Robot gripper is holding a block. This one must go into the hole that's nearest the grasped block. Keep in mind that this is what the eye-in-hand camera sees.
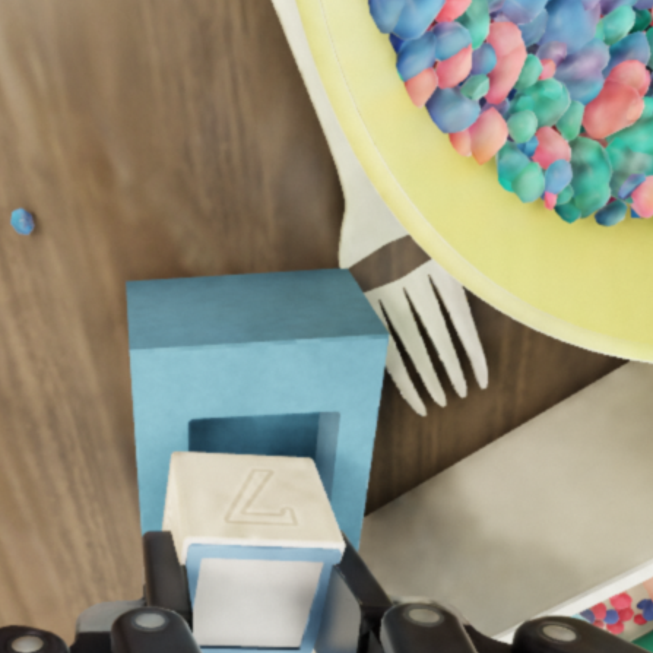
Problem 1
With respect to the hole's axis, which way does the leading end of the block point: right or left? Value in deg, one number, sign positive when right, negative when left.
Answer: -1
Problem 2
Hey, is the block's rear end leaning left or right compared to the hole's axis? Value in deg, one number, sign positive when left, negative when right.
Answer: -1
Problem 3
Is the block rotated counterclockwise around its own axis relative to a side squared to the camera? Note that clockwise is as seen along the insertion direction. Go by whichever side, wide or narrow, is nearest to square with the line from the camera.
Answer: No
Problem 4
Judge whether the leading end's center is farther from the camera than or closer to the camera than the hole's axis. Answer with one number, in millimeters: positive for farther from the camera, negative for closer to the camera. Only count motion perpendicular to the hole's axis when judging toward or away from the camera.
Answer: -2.7
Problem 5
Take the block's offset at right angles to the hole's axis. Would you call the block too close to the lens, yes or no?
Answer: Yes
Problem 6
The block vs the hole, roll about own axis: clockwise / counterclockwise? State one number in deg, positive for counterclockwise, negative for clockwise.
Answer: -8
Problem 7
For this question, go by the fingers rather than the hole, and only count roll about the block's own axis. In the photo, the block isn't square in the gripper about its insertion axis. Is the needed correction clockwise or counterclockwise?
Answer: Counterclockwise
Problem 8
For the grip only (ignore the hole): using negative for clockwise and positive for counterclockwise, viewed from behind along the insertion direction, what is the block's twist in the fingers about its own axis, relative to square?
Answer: -4°
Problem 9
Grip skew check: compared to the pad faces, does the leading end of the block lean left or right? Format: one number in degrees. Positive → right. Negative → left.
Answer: -1
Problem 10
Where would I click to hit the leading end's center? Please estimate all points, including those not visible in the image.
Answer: (232, 510)
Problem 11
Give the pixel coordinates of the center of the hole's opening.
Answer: (261, 478)
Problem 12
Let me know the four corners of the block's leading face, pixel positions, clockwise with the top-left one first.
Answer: (171, 449), (313, 454), (285, 565), (157, 562)
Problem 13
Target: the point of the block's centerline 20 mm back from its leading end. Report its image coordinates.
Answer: (246, 571)
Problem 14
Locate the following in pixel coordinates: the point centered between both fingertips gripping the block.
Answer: (239, 567)
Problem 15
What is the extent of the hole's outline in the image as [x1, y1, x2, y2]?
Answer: [187, 409, 341, 539]
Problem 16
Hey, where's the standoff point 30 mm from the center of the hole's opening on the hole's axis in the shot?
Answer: (283, 562)
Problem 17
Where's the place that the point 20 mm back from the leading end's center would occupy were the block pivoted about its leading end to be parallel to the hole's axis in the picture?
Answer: (244, 570)
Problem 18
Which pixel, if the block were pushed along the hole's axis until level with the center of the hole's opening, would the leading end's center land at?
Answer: (225, 477)
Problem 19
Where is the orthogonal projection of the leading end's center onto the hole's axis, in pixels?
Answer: (270, 512)
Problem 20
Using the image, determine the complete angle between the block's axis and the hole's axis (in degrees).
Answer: 1
